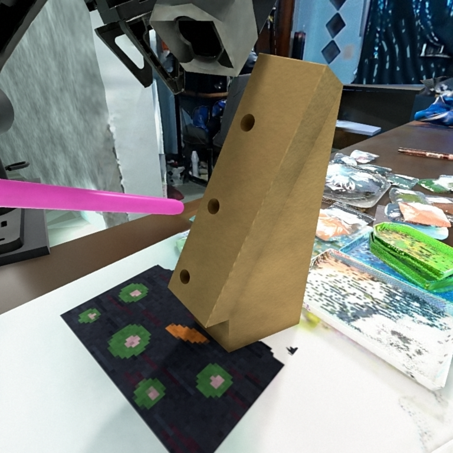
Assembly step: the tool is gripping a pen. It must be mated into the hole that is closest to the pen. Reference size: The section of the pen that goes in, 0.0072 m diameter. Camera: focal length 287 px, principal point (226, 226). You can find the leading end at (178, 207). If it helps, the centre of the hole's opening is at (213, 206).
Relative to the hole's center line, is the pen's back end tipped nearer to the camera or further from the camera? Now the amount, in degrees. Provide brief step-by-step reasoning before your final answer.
If it were straight, the pen would be seen about 49° from end-on
It's seen about 39° from end-on
Its back end leans 49 - 39 = 10° nearer to the camera, so its leading end points further from the camera
Answer: 10 degrees nearer
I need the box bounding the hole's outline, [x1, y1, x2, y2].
[207, 198, 219, 214]
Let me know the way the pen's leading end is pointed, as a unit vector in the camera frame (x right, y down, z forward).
[0.49, -0.01, 0.87]
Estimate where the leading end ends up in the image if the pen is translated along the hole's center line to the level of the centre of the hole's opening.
(212, 210)
